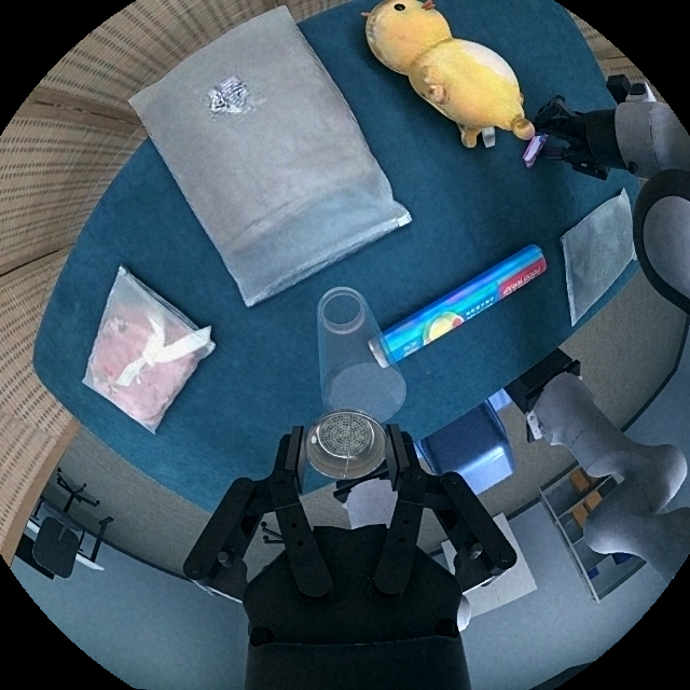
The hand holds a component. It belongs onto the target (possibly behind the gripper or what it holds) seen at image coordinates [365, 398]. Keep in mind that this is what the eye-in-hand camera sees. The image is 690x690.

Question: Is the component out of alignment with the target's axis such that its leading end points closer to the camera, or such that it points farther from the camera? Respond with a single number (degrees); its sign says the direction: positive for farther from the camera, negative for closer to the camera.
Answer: 17
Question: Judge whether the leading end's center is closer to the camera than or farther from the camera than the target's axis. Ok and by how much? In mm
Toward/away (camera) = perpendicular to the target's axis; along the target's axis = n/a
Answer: 6 mm closer
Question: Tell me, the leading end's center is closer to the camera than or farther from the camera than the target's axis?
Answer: Closer
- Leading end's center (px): (345, 435)
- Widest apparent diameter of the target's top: 85 px
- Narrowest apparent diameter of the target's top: 63 px
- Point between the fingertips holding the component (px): (345, 439)
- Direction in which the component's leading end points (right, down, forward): [-0.03, -0.23, 0.97]
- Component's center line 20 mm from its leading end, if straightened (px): (348, 459)
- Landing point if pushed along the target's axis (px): (339, 397)
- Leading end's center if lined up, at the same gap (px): (375, 435)
